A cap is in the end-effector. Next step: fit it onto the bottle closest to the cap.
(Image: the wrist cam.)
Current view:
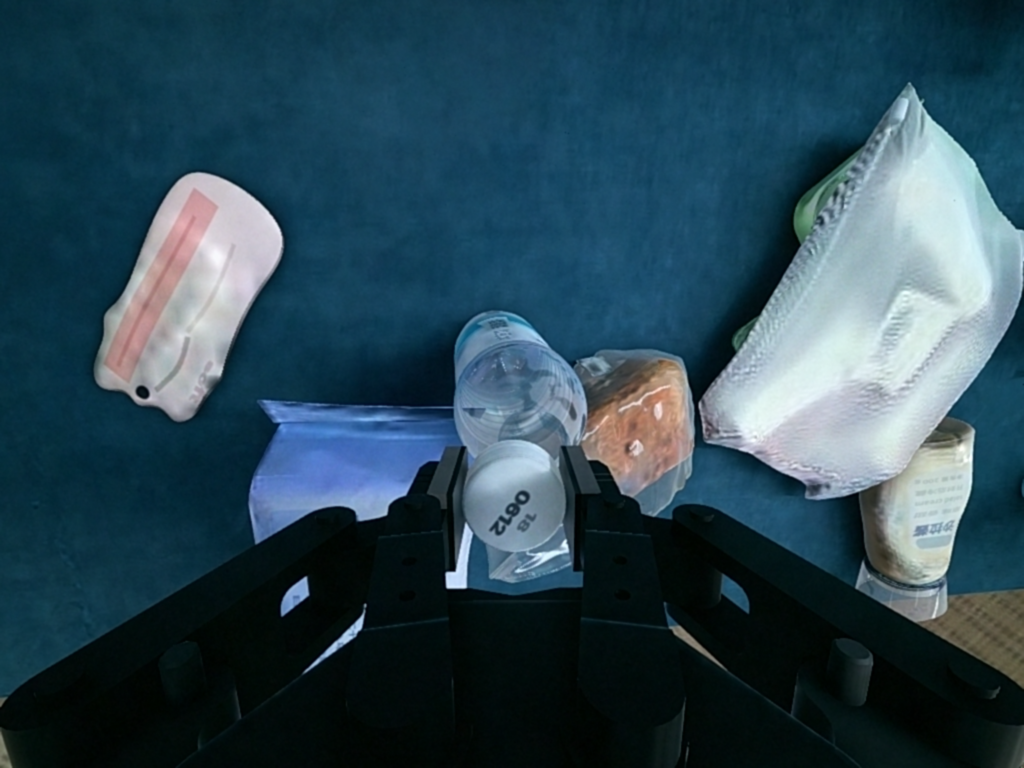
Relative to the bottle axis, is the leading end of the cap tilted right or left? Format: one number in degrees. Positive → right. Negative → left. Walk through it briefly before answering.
Leading end at x=513, y=483
10 mm back along its center line: x=513, y=497
If it were straight, that would be at x=517, y=499
The difference has a component of 3.0 px left
At about 3.32 px/mm, that's 3.0 / 3.32 = 0.9 mm
Its back end leans asin(0.9 / 10) = 5° that way, so its leading end points right
Final answer: 5
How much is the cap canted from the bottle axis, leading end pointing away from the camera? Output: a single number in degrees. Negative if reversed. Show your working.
Leading end at x=513, y=483
10 mm back along its center line: x=513, y=497
If it were straight, that would be at x=517, y=499
The difference has a component of 3.5 px towards the camera
At about 2.88 px/mm, that's 3.5 / 2.88 = 1.2 mm
Its back end leans asin(1.2 / 10) = 7° that way, so its leading end points away from the camera
Final answer: 7
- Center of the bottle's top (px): x=539, y=458
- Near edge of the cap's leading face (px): x=499, y=440
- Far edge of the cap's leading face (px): x=527, y=524
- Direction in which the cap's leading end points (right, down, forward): [0.00, -0.22, 0.98]
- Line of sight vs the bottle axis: 28°
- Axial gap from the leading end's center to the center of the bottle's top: 12.0 mm
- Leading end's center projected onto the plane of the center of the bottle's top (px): x=509, y=466
